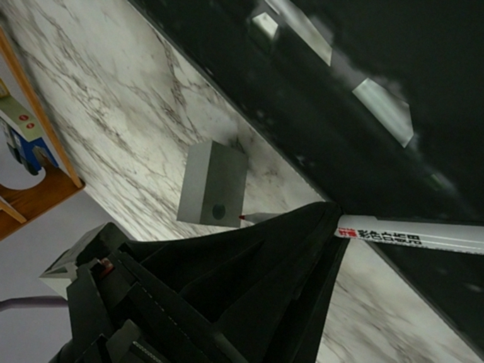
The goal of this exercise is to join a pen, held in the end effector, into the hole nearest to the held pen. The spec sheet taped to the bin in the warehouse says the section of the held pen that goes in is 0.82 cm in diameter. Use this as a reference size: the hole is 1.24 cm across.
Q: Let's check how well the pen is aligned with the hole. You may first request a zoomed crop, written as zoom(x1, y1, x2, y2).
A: zoom(180, 170, 280, 270)
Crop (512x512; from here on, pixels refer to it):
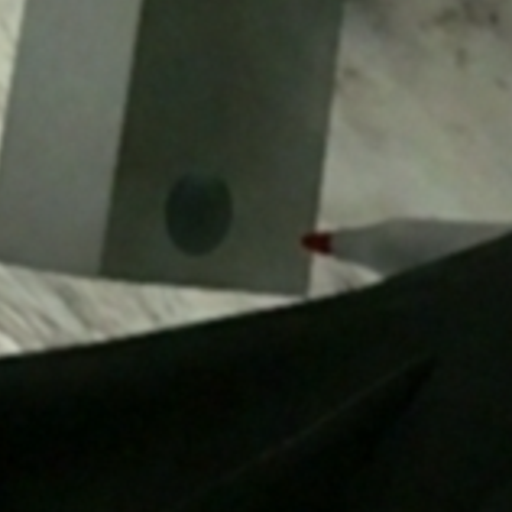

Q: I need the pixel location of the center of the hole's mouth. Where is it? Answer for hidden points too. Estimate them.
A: (199, 212)

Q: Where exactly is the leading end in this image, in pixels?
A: (302, 241)

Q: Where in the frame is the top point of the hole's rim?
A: (204, 168)

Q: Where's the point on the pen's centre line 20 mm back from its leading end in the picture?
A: (418, 251)

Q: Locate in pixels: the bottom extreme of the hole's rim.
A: (194, 256)

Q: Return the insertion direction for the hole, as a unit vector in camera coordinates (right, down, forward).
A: [-0.72, 0.03, 0.69]

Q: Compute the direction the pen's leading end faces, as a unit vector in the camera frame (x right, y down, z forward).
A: [-0.72, 0.05, 0.69]

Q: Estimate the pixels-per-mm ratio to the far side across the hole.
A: 5.4

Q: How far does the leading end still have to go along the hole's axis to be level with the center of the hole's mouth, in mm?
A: 15 mm

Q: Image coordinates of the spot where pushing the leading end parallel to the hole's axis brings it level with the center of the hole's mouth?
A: (229, 233)

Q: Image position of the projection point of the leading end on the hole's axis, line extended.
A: (272, 219)

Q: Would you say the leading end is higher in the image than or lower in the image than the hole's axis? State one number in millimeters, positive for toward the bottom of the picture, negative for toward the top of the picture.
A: 2

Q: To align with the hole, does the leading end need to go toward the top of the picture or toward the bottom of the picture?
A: up

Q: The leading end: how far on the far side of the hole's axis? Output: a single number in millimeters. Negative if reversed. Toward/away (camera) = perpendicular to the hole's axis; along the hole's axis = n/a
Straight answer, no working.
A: 6

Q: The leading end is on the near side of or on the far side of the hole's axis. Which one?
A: far side
